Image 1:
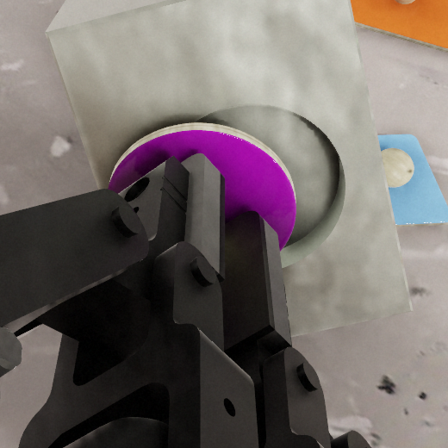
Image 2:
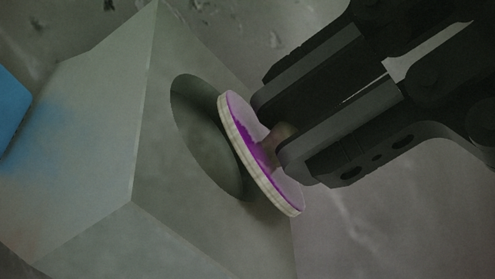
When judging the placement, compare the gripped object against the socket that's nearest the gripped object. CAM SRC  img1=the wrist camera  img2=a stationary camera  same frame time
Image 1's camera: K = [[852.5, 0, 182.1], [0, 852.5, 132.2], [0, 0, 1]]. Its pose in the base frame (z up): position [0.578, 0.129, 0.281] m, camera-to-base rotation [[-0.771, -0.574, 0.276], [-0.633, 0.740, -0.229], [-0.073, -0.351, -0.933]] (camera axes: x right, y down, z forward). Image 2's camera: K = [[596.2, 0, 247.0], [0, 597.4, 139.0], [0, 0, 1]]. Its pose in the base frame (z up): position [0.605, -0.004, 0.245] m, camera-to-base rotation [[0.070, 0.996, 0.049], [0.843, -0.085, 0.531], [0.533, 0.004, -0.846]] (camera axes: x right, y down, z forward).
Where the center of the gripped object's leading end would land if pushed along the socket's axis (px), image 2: [244, 163]
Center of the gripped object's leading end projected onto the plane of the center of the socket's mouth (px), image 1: [201, 191]
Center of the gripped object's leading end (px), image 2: [257, 155]
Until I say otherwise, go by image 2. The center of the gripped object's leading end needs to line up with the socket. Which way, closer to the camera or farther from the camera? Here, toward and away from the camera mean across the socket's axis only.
Closer
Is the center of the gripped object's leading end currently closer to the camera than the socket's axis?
No
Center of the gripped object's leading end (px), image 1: [201, 201]
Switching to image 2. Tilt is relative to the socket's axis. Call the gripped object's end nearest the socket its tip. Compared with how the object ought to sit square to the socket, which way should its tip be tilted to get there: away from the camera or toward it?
Away from the camera
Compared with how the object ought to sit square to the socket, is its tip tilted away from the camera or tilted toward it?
Toward it
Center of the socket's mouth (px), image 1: [250, 192]
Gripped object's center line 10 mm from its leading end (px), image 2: [285, 138]
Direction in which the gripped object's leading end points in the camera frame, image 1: [0.08, -0.52, 0.85]
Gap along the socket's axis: 5.1 mm
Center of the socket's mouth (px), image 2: [220, 136]
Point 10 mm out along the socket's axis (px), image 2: [246, 119]
